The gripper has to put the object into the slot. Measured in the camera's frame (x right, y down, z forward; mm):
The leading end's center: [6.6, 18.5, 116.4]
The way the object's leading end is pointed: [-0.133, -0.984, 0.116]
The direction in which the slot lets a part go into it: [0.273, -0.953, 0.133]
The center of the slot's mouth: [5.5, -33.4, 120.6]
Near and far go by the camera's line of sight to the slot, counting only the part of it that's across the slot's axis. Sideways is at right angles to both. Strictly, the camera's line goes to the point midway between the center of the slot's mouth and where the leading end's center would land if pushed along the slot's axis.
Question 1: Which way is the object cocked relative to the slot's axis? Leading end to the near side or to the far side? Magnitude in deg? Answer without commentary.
1° to the near side

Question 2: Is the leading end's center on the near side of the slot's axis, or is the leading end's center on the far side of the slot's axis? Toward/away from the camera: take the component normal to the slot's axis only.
far side

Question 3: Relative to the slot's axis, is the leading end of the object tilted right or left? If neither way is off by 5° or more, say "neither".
left

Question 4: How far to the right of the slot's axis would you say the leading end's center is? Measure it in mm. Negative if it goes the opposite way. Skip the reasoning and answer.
15.3
